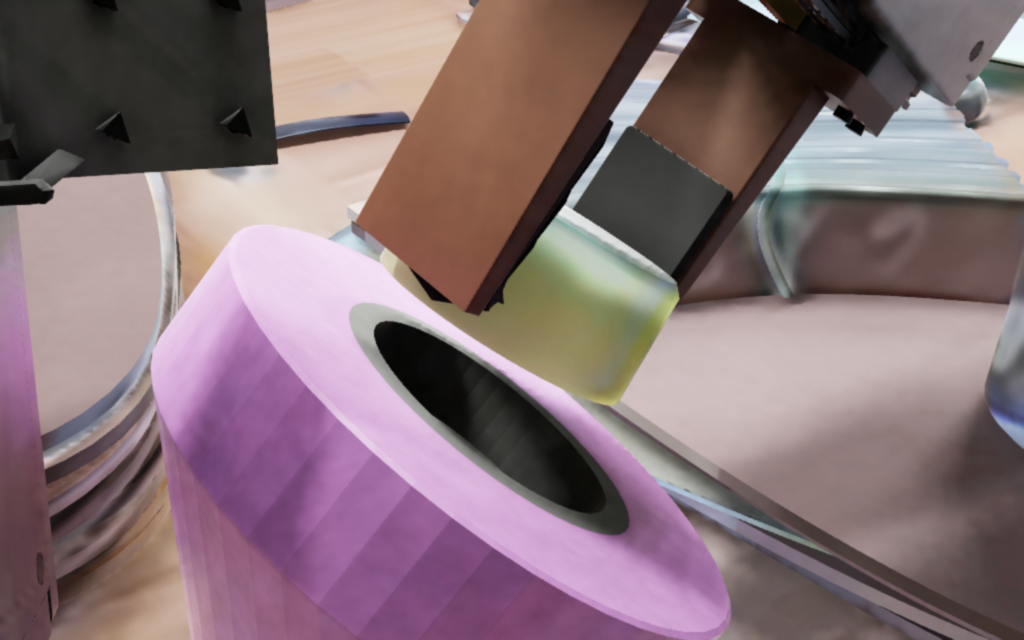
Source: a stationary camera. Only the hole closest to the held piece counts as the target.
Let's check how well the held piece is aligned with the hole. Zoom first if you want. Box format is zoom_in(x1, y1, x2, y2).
zoom_in(170, 0, 750, 580)
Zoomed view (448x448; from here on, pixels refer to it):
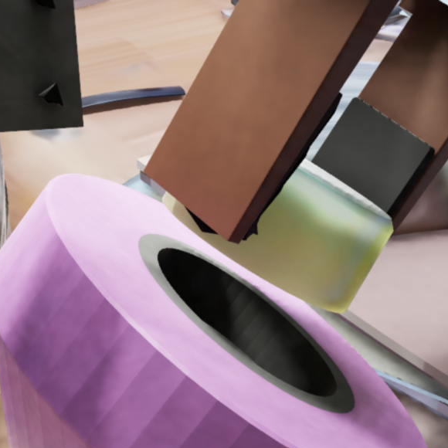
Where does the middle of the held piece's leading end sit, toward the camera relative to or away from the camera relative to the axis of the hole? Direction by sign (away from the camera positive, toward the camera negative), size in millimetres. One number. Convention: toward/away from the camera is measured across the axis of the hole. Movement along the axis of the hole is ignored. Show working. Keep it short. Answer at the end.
Leading end at (254, 253), hole at (248, 319)
Gap along the axis ≈ 12.3 mm
Pushed straight in, it lands at (222, 294)
Its miss has a component of 3.6 px away from the camera
Scale that way ≈ 1.13 px/mm
Offset = 3.6 / 1.13 = 3.2 mm
Answer: 3.2
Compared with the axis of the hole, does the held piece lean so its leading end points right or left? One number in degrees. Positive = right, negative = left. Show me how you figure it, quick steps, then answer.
Leading end at (254, 253)
20 mm back along its center line: (301, 177)
If it were straight, that would be at (309, 183)
The difference has a component of 10.0 px left
At about 4.5 px/mm, that's 10.0 / 4.5 = 2.2 mm
Its tail end leans asin(2.2 / 20) = 6° that way, so its leading end points right
Answer: 6
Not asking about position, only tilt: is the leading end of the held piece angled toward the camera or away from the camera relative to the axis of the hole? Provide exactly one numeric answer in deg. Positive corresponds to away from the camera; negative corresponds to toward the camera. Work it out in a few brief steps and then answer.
Leading end at (254, 253)
20 mm back along its center line: (301, 177)
If it were straight, that would be at (309, 183)
The difference has a component of 0.5 px away from the camera
At about 0.57 px/mm, that's 0.5 / 0.57 = 0.9 mm
Its tail end leans asin(0.9 / 20) = 3° that way, so its leading end points toward the camera
Answer: -3
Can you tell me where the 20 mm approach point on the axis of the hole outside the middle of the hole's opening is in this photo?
(303, 251)
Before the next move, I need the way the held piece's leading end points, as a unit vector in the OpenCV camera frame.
[-0.52, 0.84, 0.15]
